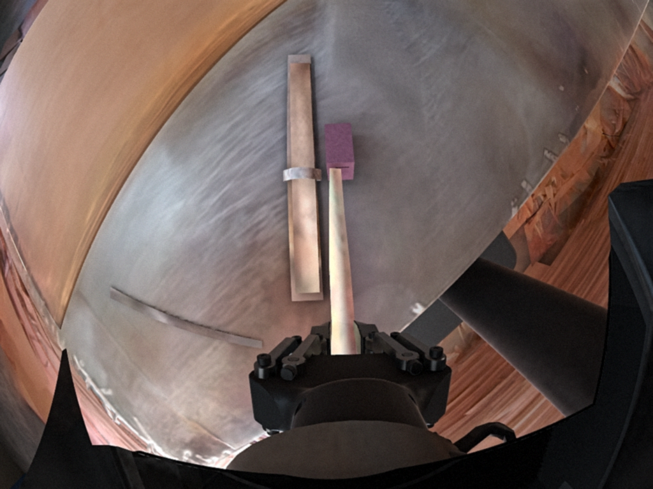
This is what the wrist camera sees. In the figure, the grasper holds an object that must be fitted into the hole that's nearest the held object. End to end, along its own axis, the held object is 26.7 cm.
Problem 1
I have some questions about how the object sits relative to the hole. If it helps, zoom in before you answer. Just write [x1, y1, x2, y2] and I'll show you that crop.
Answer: [270, 120, 370, 220]
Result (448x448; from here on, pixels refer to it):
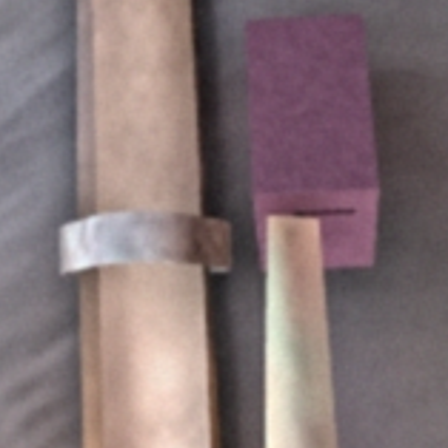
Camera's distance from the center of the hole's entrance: 30.4 cm
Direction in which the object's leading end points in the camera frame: [-0.02, -0.92, 0.39]
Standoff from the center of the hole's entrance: 1.1 mm
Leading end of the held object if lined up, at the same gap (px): [324, 216]
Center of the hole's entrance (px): [324, 212]
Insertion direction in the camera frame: [-0.04, -0.97, 0.23]
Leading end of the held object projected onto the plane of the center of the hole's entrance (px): [292, 213]

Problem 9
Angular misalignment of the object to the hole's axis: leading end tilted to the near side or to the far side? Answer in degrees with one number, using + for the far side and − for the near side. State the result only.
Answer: 9

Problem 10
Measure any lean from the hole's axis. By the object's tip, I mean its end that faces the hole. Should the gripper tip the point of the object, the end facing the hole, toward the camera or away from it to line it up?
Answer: Toward the camera
